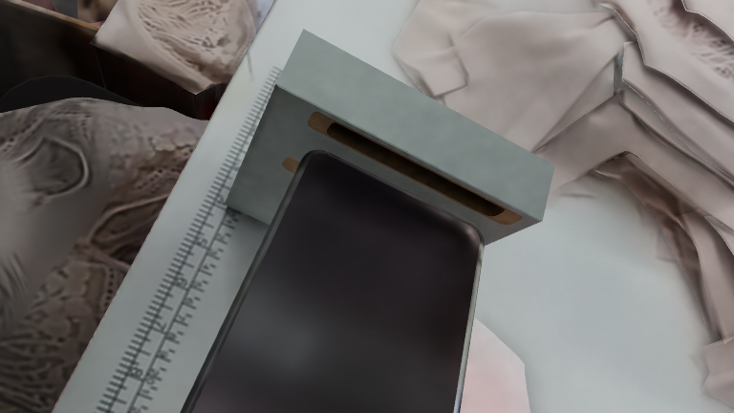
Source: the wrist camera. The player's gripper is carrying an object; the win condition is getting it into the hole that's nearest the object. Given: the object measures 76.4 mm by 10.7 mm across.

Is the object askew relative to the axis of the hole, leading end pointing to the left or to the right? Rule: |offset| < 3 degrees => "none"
none
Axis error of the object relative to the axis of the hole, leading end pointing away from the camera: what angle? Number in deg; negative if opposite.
+16
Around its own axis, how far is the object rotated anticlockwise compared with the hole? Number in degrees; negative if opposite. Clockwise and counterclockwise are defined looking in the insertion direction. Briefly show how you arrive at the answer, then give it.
Across its leading end, its midline runs from (314, 153) to (474, 230)
Matched to the hole, that would run from (316, 149) to (471, 233)
So it's rolled about 3° anticlockwise
Answer: +3
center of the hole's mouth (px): (416, 172)
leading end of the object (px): (396, 192)
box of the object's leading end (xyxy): [310, 144, 481, 237]
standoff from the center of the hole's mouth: 10.9 mm
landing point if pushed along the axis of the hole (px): (404, 169)
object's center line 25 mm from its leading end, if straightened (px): (375, 250)
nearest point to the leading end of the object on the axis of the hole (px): (408, 195)
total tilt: 17 degrees
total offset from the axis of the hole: 5.0 mm
